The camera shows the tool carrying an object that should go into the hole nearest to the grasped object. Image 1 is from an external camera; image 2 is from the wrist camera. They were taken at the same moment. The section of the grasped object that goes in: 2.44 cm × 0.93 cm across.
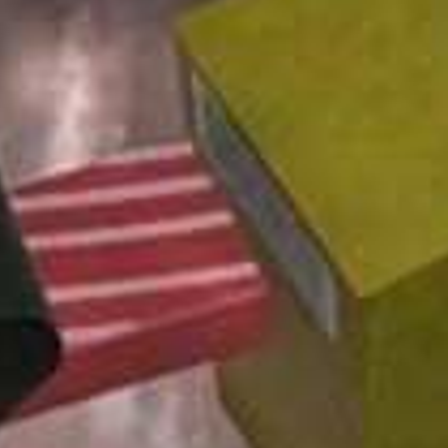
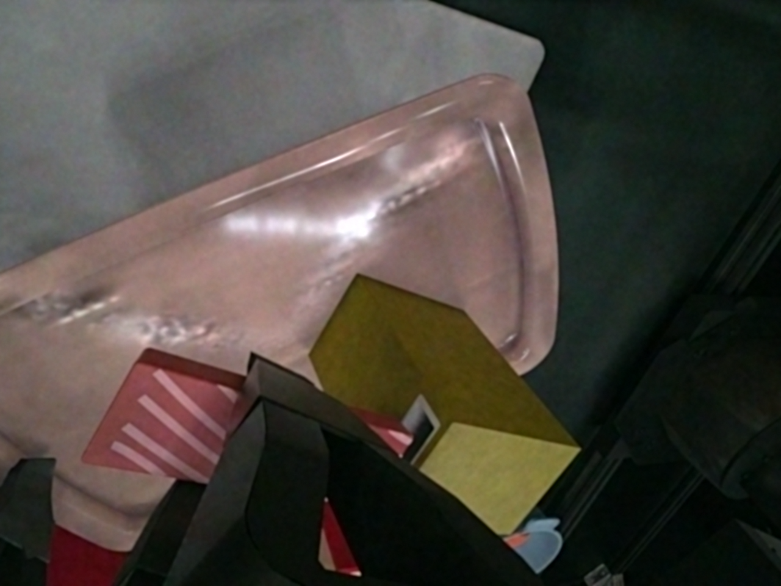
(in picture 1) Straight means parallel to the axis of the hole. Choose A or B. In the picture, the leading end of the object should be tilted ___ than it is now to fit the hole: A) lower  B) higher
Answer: B
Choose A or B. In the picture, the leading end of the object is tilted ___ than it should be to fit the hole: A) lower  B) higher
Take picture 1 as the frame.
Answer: A
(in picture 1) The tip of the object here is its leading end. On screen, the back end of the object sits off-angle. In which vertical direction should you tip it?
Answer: Down
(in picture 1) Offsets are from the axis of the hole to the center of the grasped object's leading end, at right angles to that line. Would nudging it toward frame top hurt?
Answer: No
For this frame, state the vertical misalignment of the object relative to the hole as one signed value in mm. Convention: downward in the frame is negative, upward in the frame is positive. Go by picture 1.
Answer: -2 mm
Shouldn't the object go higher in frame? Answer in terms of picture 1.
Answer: Yes
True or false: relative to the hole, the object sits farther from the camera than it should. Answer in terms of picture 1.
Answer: False
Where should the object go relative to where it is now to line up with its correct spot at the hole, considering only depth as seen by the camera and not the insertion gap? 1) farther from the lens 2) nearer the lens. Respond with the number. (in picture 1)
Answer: 1
